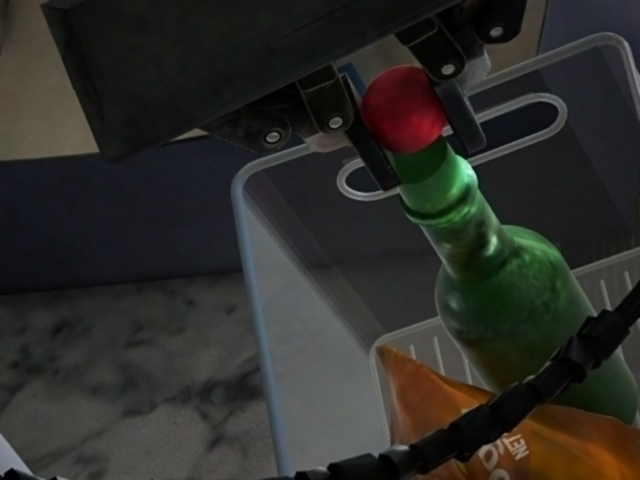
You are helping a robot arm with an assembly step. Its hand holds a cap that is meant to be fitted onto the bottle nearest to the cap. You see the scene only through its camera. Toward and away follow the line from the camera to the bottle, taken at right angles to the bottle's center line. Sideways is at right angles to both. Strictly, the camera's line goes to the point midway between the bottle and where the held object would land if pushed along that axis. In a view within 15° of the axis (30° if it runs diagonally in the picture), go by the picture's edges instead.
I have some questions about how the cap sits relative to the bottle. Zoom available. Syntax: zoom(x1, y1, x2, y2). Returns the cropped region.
zoom(360, 50, 520, 210)
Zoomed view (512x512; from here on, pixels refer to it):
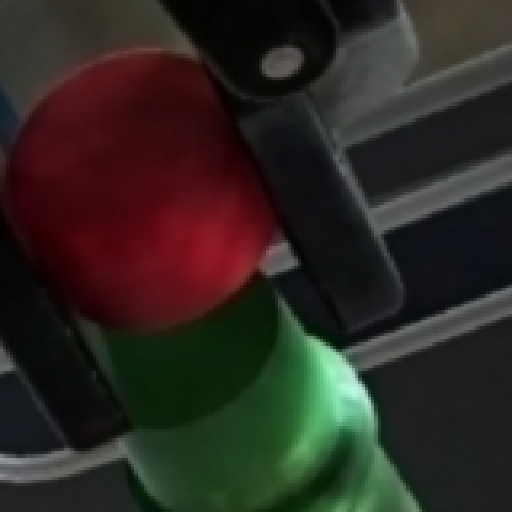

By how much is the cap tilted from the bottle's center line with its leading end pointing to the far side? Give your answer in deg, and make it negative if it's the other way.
0

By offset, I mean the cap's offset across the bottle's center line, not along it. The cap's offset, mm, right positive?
4.6 mm

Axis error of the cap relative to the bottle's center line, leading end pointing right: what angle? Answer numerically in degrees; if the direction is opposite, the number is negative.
0

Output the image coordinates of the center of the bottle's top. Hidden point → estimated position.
[179, 337]

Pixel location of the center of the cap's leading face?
[165, 227]

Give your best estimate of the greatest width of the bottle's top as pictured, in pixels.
215 px

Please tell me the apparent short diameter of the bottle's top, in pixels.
164 px

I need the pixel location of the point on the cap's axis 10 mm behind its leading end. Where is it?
[129, 170]

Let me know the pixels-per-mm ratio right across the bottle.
10.1

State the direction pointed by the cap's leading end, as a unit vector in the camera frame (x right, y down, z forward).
[0.37, 0.51, 0.77]

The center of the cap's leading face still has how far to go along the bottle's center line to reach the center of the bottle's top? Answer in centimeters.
1.72 cm

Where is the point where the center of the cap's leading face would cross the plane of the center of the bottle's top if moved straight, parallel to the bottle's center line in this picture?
[225, 323]
